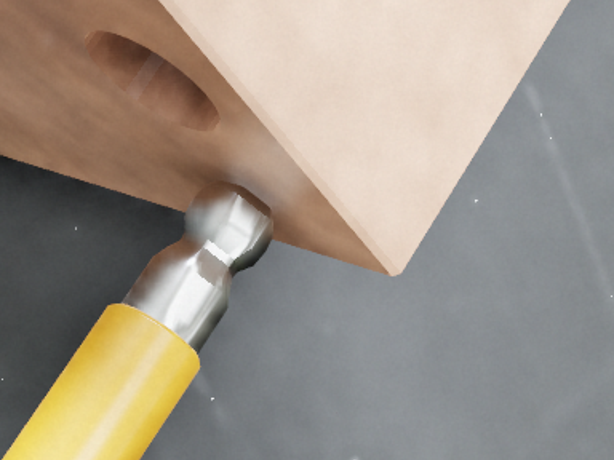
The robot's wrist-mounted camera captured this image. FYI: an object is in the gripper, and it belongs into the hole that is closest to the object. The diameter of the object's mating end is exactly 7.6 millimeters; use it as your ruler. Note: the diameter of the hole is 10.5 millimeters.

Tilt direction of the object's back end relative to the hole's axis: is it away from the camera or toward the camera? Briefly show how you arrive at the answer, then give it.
If it were straight, the object would be seen about 74° from end-on
It's seen about 71° from end-on
Its back end leans 74 - 71 = 3° toward the camera, so its leading end points away from the camera
Answer: toward
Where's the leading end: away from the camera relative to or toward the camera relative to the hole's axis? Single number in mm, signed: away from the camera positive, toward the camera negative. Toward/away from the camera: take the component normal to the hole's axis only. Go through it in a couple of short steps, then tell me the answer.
Leading end at [246, 200], hole at [152, 82]
Gap along the axis ≈ 0.7 mm
Pushed straight in, it lands at [251, 192]
Its miss has a component of 36.5 px away from the camera
Scale that way ≈ 4.44 px/mm
Offset = 36.5 / 4.44 = 8.2 mm
Answer: 8.2
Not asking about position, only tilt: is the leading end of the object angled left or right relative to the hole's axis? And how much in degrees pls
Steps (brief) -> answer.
Leading end at [246, 200]
10 mm back along its center line: [168, 314]
If it were straight, that would be at [170, 316]
The difference has a component of 2.9 px left
At about 14.52 px/mm, that's 2.9 / 14.52 = 0.2 mm
Its back end leans asin(0.2 / 10) = 1° that way, so its leading end points right
Answer: right, 1°
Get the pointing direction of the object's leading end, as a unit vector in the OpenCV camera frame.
[0.55, -0.80, 0.25]
